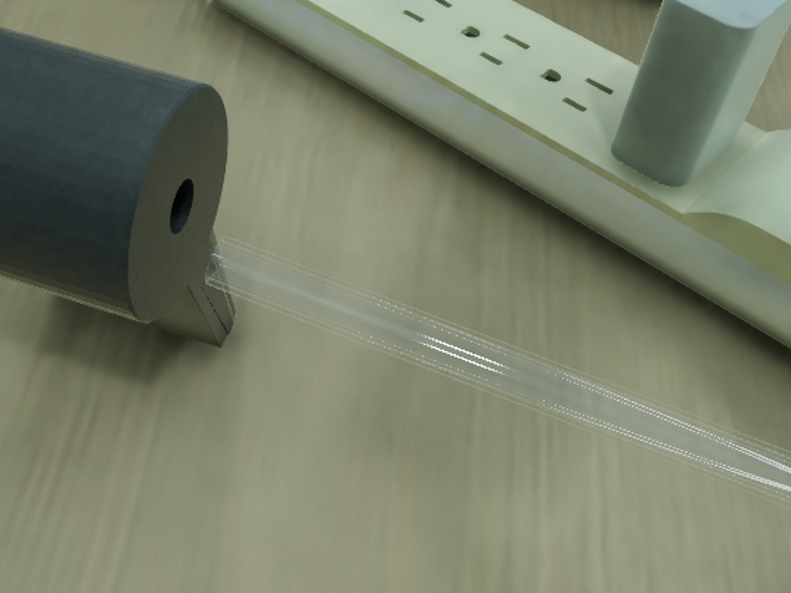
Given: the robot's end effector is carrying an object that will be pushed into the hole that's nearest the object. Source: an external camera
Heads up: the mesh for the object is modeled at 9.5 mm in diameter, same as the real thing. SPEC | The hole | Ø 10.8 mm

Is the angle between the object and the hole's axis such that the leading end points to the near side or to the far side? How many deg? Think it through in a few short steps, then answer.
If it were straight, the object would be seen about 74° from end-on
It's seen about 79° from end-on
Its rear end leans 79 - 74 = 5° to the far side, so its leading end points to the near side
So: 5° to the near side

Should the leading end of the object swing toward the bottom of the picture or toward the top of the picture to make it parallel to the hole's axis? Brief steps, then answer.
Leading end at x=214, y=259
50 mm back along its center line: x=471, y=357
If it were straight, that would be at x=478, y=339
The difference has a component of 20.7 px toward the bottom of the picture
At about 5.61 px/mm, that's 20.7 / 5.61 = 3.7 mm
Its rear end leans asin(3.7 / 50) = 4° that way, so its leading end points toward the top of the picture
So: down

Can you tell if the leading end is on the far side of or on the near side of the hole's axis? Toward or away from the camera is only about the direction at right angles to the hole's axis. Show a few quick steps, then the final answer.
Leading end at x=214, y=259, hole at x=182, y=206
Gap along the axis ≈ 10.3 mm
Pushed straight in, it lands at x=162, y=243
Its miss has a component of 8.2 px to the near side
Scale that way ≈ 1.78 px/mm
Offset = 8.2 / 1.78 = 4.6 mm
So: near side
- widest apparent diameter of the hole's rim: 57 px
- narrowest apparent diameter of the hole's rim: 19 px
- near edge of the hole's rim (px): x=172, y=203
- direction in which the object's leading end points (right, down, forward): [-0.93, -0.36, 0.04]
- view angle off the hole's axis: 71°
